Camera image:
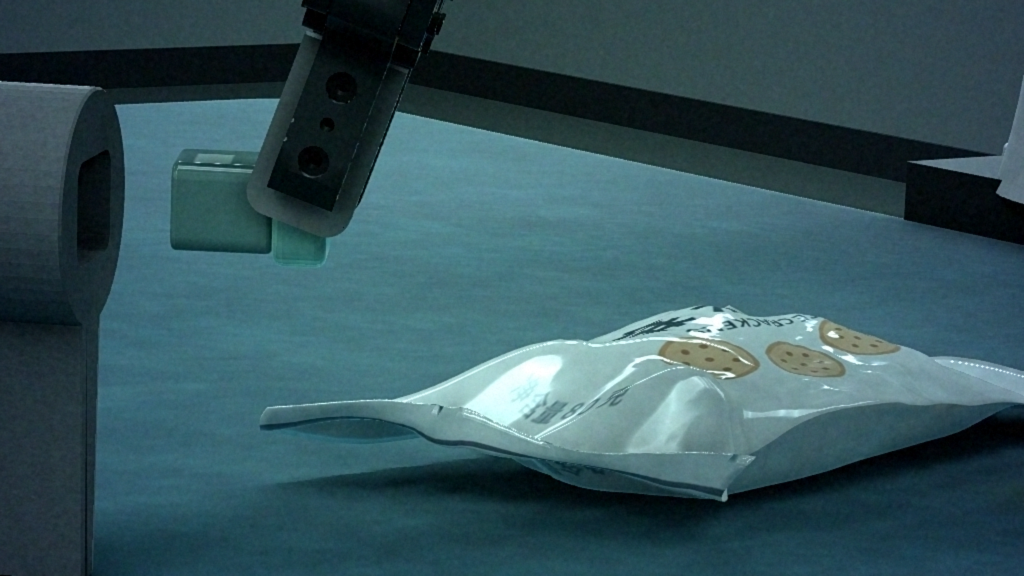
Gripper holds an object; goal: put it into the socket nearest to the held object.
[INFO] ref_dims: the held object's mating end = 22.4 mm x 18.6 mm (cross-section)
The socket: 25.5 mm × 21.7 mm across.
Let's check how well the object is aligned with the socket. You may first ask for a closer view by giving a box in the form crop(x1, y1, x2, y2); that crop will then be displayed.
crop(50, 70, 290, 310)
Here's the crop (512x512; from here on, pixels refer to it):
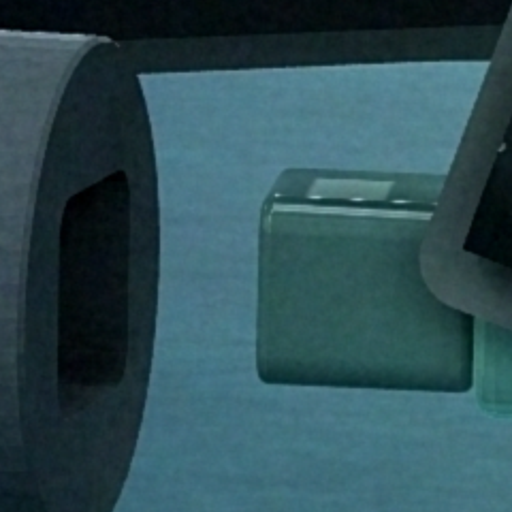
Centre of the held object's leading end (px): (268, 274)
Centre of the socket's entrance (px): (94, 293)
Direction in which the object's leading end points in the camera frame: [-1.00, -0.05, 0.01]
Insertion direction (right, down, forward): [-0.99, -0.06, 0.15]
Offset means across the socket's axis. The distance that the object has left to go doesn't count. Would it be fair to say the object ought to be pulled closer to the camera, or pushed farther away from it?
pulled
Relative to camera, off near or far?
Far
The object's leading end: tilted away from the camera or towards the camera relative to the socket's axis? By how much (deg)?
8.4 degrees towards
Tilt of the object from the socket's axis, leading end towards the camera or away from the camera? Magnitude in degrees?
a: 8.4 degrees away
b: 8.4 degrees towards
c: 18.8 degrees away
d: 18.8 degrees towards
b
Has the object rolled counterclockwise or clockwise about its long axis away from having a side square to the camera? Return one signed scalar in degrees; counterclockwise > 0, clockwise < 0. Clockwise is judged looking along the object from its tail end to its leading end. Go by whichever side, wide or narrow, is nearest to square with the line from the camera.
10.3
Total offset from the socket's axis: 3.2 mm
